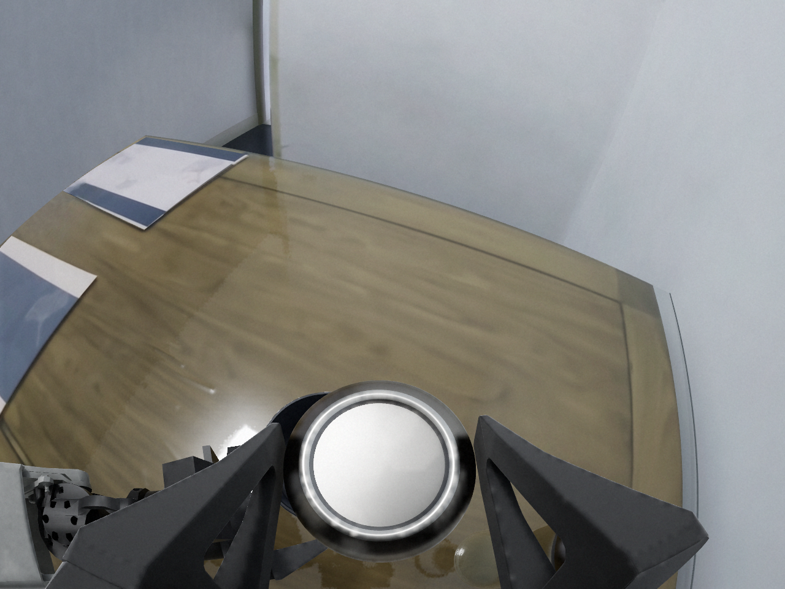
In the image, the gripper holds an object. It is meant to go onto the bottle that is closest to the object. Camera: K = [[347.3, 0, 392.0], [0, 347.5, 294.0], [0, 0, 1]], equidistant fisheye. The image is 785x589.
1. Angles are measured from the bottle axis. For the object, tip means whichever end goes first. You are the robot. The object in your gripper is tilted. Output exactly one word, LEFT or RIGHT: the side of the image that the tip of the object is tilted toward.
RIGHT
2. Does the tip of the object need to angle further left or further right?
Further left
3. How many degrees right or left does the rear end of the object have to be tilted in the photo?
5° right.
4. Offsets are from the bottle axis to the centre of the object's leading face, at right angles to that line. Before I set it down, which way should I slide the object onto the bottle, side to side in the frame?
Left
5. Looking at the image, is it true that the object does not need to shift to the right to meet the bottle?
Yes
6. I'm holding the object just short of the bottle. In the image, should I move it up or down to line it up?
up
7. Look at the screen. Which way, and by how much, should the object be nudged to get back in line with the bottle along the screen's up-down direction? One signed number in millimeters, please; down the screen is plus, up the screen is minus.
-11.3 mm
